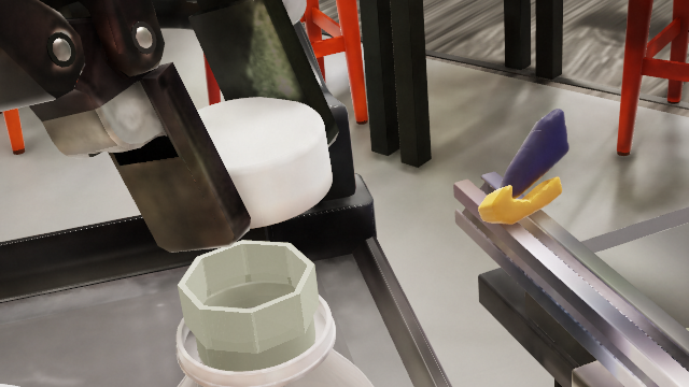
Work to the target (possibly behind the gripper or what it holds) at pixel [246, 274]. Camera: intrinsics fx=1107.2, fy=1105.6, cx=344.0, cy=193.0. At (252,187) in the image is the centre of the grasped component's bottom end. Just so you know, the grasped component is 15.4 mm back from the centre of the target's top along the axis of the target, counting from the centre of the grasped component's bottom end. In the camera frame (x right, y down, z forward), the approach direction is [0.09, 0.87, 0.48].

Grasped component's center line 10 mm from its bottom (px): (245,146)
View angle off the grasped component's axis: 60.9°
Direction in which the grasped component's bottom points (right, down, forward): [0.10, 0.86, 0.50]
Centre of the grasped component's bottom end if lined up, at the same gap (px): (236,212)
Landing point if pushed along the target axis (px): (261,248)
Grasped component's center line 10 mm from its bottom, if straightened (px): (245,145)
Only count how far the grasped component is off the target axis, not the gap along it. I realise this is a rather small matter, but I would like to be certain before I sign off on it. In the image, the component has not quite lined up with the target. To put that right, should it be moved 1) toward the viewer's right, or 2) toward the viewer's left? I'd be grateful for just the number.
2
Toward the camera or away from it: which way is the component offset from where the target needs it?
Away
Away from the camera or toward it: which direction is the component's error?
Away from the camera.
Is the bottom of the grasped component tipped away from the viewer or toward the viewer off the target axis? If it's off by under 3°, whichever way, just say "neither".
neither
